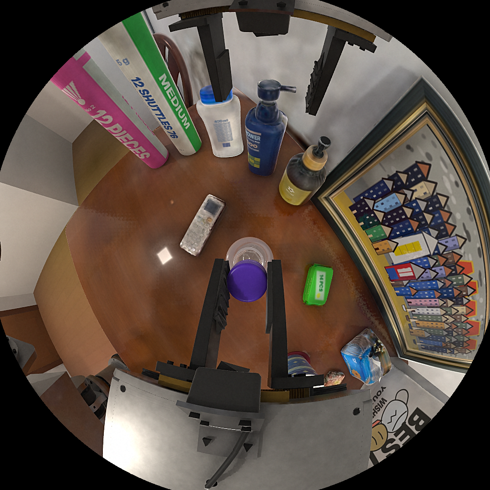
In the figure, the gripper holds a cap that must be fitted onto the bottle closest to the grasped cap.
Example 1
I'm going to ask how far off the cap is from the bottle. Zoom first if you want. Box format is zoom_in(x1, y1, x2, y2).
zoom_in(180, 240, 280, 340)
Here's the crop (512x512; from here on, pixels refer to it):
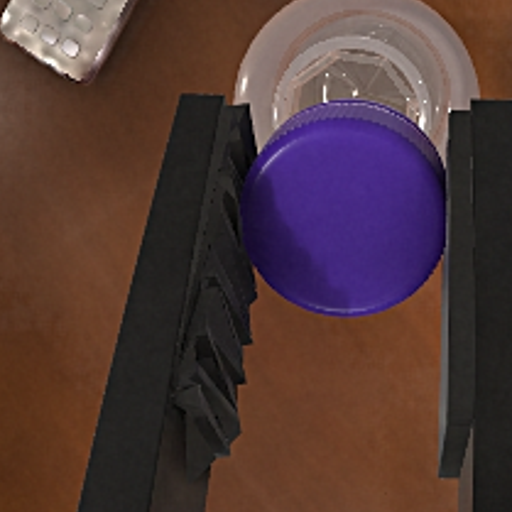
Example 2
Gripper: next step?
Swing the cap's back end 2.5 degrees to the right and 9.0 degrees toward the top of the picture, pivoting on its leading end. Shift the cap 1.0 mm to the left and 10.3 mm toward the top of the picture. Then guide it straight on.
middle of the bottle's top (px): (348, 119)
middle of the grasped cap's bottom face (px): (351, 191)
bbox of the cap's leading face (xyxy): [256, 97, 446, 279]
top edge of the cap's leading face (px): (350, 97)
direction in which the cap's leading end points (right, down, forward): [0.09, -0.10, 0.99]
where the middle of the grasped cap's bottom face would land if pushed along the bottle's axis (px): (354, 177)
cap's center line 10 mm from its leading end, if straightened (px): (349, 199)
